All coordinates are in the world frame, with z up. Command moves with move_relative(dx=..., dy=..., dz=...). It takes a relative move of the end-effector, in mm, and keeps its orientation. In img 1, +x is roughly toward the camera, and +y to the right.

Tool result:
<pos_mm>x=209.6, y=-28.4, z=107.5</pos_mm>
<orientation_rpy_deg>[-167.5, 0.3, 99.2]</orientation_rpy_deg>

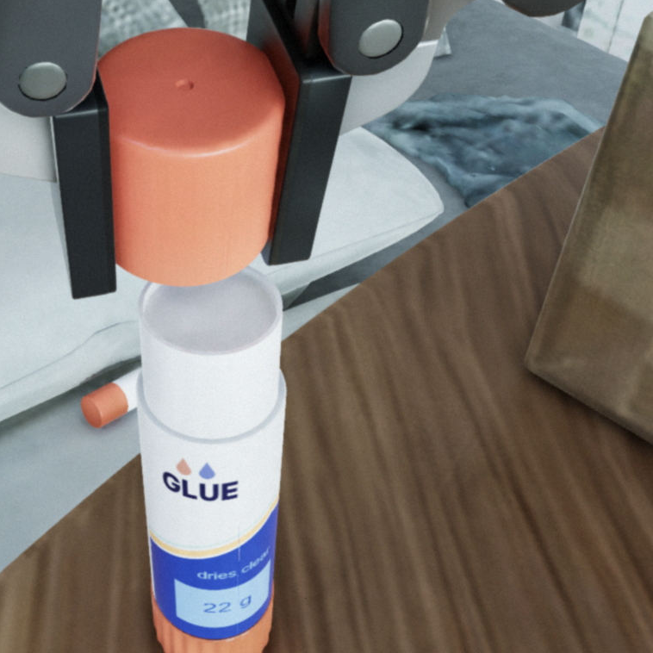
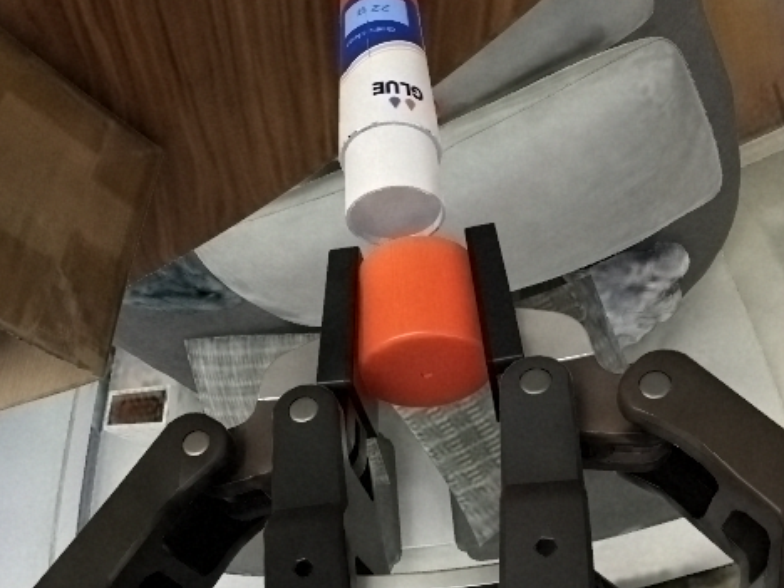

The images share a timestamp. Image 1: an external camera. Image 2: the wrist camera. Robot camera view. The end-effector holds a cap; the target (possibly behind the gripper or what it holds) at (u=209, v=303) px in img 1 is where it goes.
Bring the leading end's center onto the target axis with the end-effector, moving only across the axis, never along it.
move_relative(dx=3.6, dy=3.8, dz=0.0)
